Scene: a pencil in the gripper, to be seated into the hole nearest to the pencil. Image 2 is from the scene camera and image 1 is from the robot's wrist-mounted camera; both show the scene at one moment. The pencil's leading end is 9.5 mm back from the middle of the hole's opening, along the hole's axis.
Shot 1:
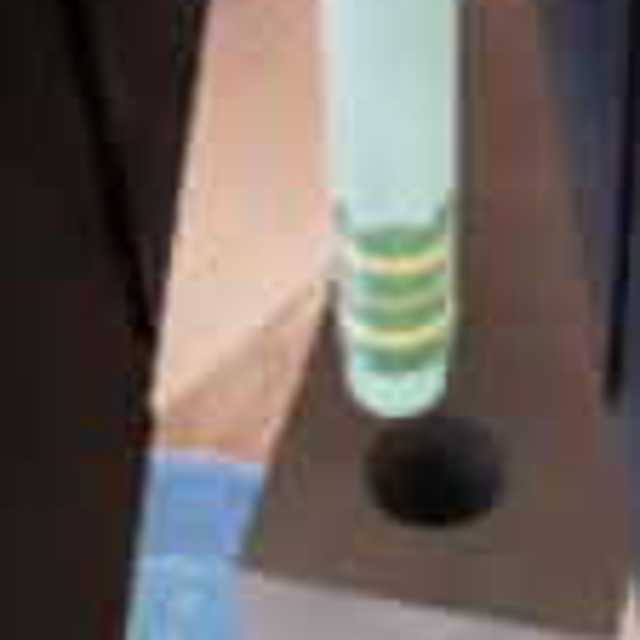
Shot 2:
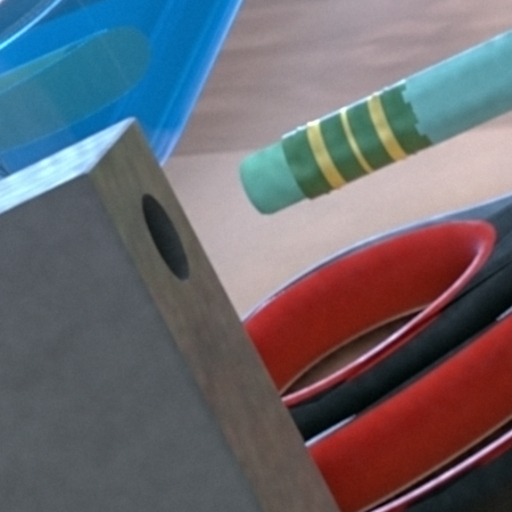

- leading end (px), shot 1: (397, 385)
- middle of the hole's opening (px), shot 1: (435, 470)
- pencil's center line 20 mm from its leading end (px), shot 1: (392, 177)
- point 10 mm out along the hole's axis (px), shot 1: (435, 383)
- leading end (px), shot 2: (249, 190)
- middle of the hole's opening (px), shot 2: (165, 237)
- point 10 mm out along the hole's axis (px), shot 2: (251, 196)
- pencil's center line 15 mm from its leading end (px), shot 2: (381, 130)
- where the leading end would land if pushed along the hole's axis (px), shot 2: (168, 228)
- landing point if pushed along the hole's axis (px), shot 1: (398, 467)

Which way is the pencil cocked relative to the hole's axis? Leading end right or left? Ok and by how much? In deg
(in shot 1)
0°

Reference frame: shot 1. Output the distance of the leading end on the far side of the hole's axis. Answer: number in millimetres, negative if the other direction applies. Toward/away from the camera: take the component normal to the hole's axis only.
0

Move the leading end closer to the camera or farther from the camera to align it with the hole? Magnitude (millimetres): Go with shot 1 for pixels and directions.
0 mm

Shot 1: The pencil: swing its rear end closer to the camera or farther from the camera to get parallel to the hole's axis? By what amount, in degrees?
1° closer
